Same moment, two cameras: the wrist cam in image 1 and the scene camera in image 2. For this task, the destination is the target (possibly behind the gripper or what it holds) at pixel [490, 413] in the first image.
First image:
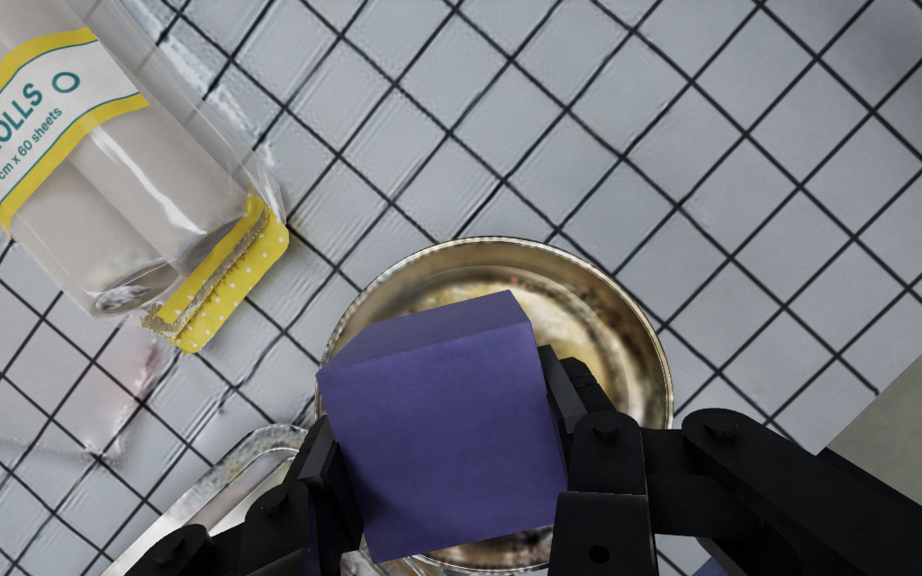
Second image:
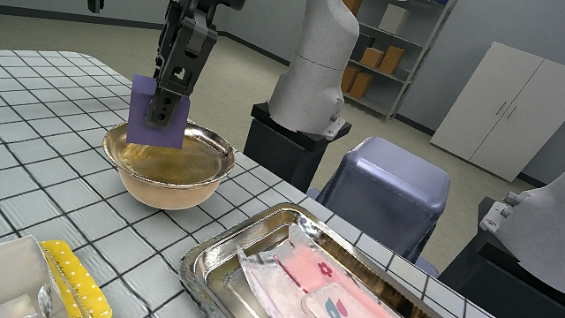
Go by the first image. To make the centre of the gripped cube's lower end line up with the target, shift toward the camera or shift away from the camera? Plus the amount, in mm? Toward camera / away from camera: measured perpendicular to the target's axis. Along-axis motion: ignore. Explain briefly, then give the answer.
The first image: leading end at [455, 375], target at [490, 413]
The second image: leading end at [154, 134], target at [175, 146]
Let g be the gap along the axis, d the offset away from the first image's camera, and s the offset to the right in the first image
s ≈ -14.8 mm
In the first image it looks -12.6 mm out along the axis: 0.38 g + 0.92 d + 0.1 s = -12.6
In the second image it looks 9.7 mm out along the axis: 0.85 g - 0.12 d + 0.51 s = 9.7
Solving: g = 17.6 mm, d = -19.3 mm
Answer: Away, 19.3 mm

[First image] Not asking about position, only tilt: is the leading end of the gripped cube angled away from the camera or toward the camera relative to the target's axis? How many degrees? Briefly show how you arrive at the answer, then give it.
If it were straight, the gripped cube would be seen about 18° from end-on
It's seen about 19° from end-on
Its back end leans 19 - 18 = 1° away from the camera, so its leading end points toward the camera
Answer: Toward, 1°

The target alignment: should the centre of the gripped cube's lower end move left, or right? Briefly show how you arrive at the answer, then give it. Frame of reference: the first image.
Leading end at [455, 375], target at [490, 413]
Gap along the axis ≈ 17.5 mm
Pushed straight in, it lands at [459, 361]
Its miss has a component of 37.6 px left
Scale that way ≈ 2.54 px/mm
Offset = 37.6 / 2.54 = 14.8 mm
Answer: Right

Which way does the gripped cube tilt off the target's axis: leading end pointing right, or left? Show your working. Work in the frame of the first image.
Leading end at [455, 375]
50 mm back along its center line: [449, 446]
If it were straight, that would be at [437, 440]
The difference has a component of 12.8 px right
At about 4.2 px/mm, that's 12.8 / 4.2 = 3.0 mm
Its back end leans asin(3.0 / 50) = 3° that way, so its leading end points left
Answer: Left
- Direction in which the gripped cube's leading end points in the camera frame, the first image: [0.01, -0.14, 0.99]
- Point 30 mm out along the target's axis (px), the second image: [179, 123]
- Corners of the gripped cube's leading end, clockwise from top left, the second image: [128, 119], [177, 127], [181, 149], [125, 143]
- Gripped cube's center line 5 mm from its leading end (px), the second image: [155, 130]
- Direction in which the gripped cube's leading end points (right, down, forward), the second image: [-0.33, 0.85, 0.42]
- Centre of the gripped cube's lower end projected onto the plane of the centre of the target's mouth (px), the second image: [152, 148]
